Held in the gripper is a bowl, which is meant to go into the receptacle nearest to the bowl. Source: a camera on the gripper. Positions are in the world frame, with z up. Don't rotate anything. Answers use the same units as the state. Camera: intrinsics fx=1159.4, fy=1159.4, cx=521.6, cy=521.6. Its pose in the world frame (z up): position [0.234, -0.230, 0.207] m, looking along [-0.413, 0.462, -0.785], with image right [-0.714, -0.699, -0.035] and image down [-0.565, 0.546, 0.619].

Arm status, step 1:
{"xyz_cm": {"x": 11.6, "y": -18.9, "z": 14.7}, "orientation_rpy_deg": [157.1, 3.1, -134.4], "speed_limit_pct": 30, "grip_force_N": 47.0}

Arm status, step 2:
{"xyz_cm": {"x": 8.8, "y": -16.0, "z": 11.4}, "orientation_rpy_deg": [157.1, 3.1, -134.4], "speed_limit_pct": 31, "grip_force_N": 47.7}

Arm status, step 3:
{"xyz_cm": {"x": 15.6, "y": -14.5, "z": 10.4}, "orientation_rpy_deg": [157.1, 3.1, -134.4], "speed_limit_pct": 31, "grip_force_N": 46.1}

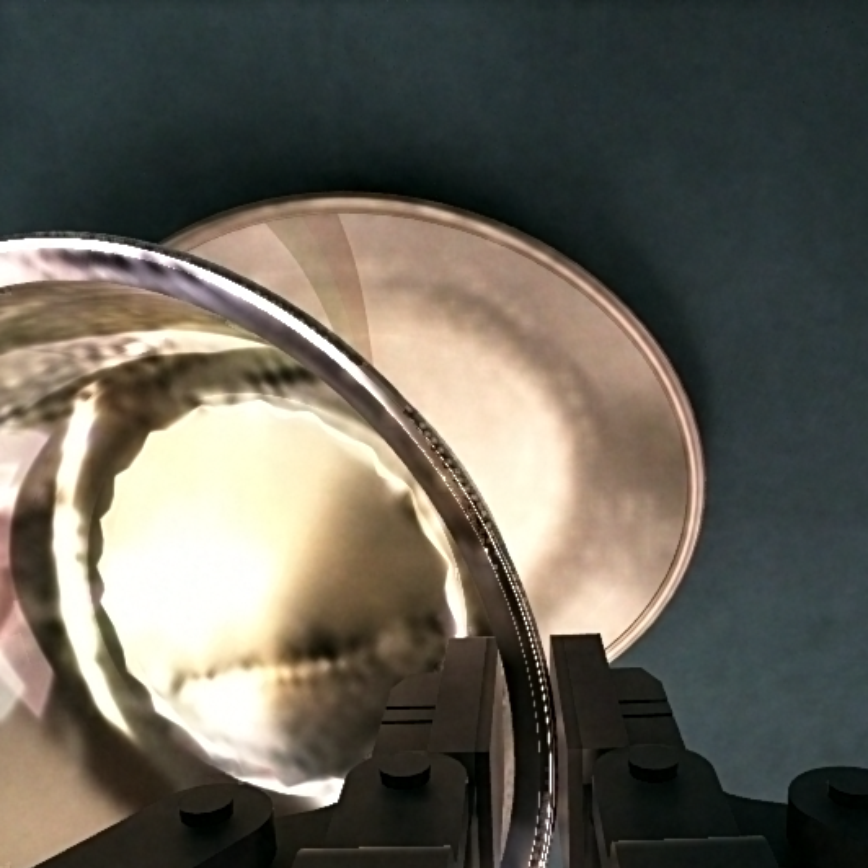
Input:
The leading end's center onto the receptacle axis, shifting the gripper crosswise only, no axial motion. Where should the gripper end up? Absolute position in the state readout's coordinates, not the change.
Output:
{"x": 13.9, "y": -14.5, "z": 10.4}
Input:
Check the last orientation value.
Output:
[157.1, 3.1, -134.4]
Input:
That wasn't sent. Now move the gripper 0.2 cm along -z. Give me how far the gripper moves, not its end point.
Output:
{"x": 0.0, "y": 0.0, "z": -0.2}
